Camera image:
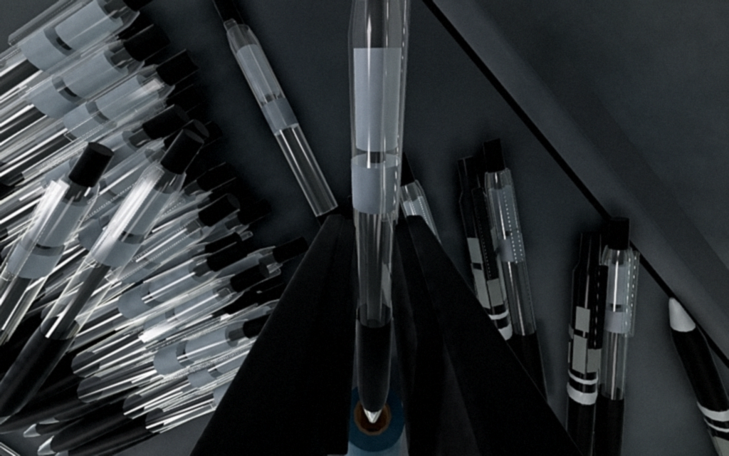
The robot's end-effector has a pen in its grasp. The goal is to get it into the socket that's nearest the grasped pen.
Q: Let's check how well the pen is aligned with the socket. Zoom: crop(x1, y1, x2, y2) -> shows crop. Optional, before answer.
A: crop(320, 346, 430, 456)
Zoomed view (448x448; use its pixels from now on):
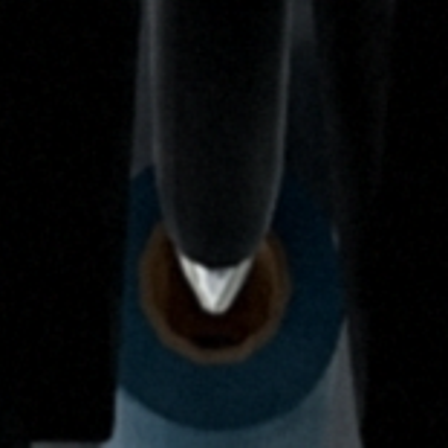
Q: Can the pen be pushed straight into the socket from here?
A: Not yet. Swing the pen's back end 4.3° to the near side, pivoting on its leading end. Move the pen 2.8 mm to the far side. Then slide it straight in.
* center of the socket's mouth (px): x=214, y=277
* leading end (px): x=215, y=301
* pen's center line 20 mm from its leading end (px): x=217, y=177
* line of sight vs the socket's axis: 23.0°
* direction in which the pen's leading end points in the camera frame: [0.01, 0.86, 0.51]
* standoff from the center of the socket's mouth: 1.6 mm
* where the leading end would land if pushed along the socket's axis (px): x=215, y=308
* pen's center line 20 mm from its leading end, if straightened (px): x=217, y=194
